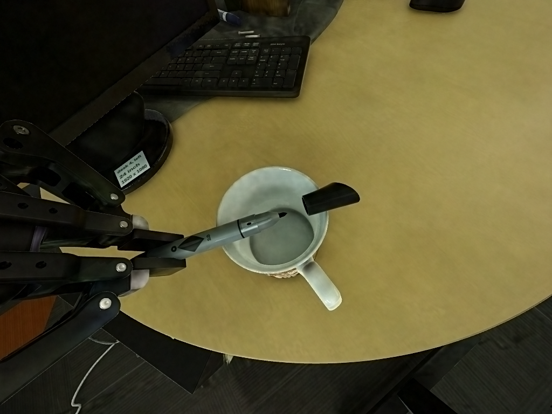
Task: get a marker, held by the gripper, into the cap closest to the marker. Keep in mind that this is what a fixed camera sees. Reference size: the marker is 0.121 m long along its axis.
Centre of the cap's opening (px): (305,205)
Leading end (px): (287,212)
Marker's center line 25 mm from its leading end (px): (256,223)
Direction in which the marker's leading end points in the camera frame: [0.95, -0.32, 0.00]
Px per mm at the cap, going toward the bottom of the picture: 1.3
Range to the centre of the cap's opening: 14.5 cm
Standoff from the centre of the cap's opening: 14.2 mm
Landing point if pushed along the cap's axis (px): (305,207)
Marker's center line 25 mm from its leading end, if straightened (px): (256,222)

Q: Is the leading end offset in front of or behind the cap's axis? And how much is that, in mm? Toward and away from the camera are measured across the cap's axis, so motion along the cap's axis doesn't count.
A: Can't tell exactly from this view: somewhere between 9.0 mm in front and 16.0 mm behind. I'd look again from closer, or from another side.
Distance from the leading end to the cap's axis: 1.8 mm
